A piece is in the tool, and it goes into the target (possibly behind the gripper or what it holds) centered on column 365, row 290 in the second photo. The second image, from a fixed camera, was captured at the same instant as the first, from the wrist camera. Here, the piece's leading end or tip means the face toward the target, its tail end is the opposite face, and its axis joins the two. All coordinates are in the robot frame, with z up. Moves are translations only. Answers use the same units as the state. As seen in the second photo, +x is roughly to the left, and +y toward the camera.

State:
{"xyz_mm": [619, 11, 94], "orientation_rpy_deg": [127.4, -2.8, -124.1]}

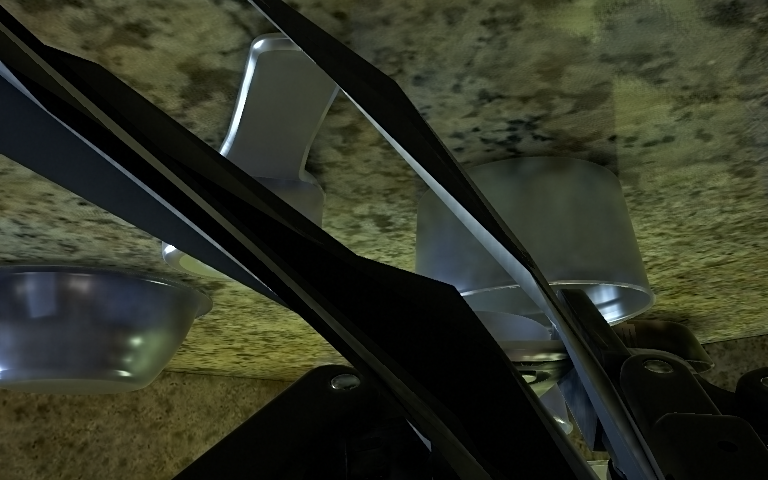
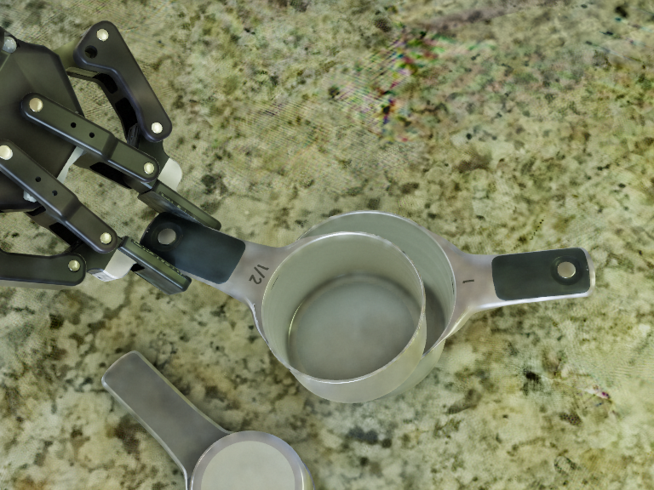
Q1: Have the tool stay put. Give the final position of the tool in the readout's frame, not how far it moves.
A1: [619, 11, 94]
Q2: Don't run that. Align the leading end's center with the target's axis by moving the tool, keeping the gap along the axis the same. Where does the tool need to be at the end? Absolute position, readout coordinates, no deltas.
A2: [611, -14, 94]
